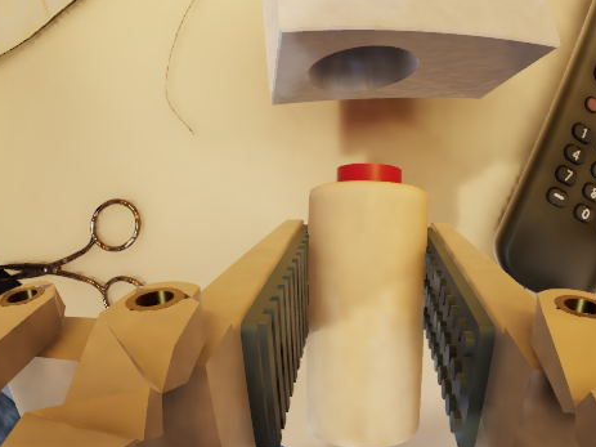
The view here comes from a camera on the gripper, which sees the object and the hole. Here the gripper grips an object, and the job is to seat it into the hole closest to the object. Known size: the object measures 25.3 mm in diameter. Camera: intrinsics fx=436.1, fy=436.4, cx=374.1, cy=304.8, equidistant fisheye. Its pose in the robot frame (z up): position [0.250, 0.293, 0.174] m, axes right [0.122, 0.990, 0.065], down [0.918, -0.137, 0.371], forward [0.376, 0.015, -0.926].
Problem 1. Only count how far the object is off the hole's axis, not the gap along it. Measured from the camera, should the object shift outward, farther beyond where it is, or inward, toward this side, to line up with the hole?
Outward
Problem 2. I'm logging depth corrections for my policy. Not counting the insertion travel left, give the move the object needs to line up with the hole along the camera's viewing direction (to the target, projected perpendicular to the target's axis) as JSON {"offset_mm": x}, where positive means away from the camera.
{"offset_mm": 5}
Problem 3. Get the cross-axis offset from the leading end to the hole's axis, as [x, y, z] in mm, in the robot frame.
[1.4, 2.0, -5.0]
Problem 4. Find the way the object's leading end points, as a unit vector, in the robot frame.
[-0.95, 0.16, -0.27]
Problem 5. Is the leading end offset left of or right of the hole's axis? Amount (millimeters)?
2 mm left
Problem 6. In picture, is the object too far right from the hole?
No
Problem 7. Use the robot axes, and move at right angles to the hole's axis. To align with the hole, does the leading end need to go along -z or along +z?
-z
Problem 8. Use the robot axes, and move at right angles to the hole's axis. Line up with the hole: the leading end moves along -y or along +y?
+y
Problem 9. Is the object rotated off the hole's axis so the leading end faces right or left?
right
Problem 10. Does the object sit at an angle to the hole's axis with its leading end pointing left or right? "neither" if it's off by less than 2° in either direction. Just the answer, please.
right
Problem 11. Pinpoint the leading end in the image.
(369, 170)
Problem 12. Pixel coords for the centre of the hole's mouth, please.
(362, 70)
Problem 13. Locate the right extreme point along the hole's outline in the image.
(418, 64)
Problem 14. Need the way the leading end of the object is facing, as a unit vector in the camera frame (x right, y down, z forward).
[0.03, -0.99, -0.10]
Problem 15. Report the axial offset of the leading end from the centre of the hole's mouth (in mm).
26
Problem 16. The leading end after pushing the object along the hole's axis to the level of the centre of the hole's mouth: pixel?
(354, 63)
